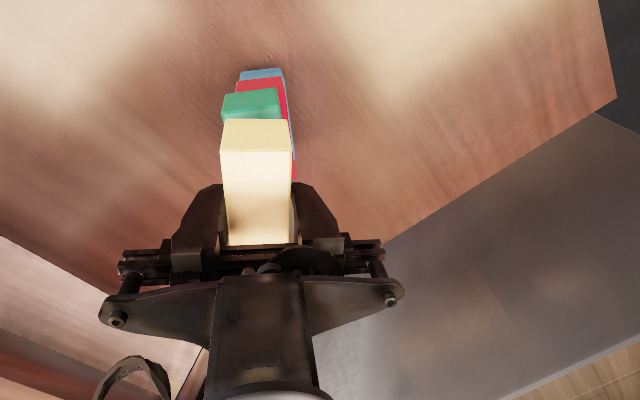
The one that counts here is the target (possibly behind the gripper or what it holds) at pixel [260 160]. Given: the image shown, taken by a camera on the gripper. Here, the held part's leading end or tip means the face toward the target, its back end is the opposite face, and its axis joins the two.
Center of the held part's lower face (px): [258, 173]
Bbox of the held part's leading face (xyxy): [224, 118, 287, 219]
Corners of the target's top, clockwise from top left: [219, 112], [280, 103], [295, 200], [244, 208]
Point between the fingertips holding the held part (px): [258, 202]
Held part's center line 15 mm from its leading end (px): [258, 191]
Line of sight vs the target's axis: 28°
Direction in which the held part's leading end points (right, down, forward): [-0.15, -0.61, 0.78]
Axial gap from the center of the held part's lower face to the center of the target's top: 15 mm
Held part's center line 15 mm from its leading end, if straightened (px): [258, 189]
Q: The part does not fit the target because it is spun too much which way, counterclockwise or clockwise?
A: clockwise
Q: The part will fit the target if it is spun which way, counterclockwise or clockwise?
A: counterclockwise
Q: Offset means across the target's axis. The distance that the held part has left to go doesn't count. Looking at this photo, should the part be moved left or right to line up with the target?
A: It should be moved right.
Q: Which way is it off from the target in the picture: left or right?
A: Left
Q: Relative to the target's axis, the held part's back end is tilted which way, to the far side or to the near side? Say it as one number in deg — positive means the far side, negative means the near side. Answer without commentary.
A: 4
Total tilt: 4°
